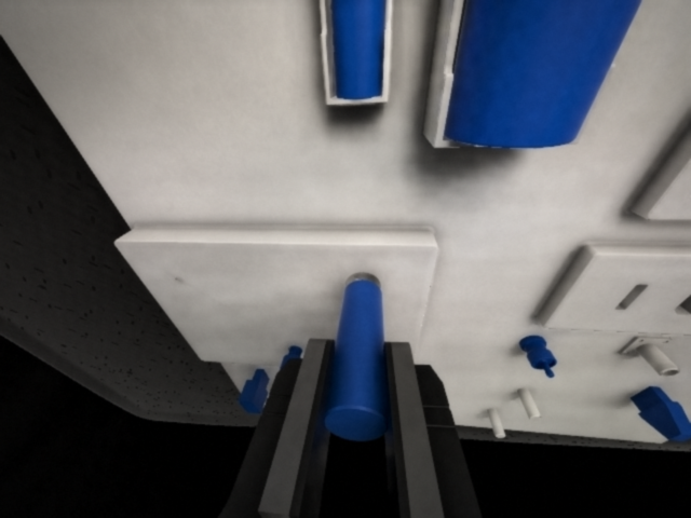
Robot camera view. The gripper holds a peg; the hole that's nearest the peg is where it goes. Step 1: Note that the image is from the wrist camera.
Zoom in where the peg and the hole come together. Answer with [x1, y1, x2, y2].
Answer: [230, 190, 490, 450]
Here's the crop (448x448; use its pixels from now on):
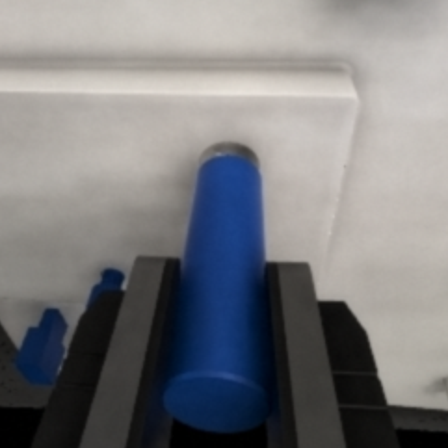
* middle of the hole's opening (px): (228, 165)
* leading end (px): (228, 180)
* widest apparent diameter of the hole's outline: 61 px
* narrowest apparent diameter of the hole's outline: 44 px
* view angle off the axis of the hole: 43.7°
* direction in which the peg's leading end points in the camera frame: [0.10, -0.51, 0.86]
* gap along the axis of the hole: 1.4 cm
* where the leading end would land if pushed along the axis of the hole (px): (231, 141)
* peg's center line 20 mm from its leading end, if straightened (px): (224, 252)

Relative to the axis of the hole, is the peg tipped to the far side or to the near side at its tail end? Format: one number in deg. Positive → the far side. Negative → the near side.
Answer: -6.7

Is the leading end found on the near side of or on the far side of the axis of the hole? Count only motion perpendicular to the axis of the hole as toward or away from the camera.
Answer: near side
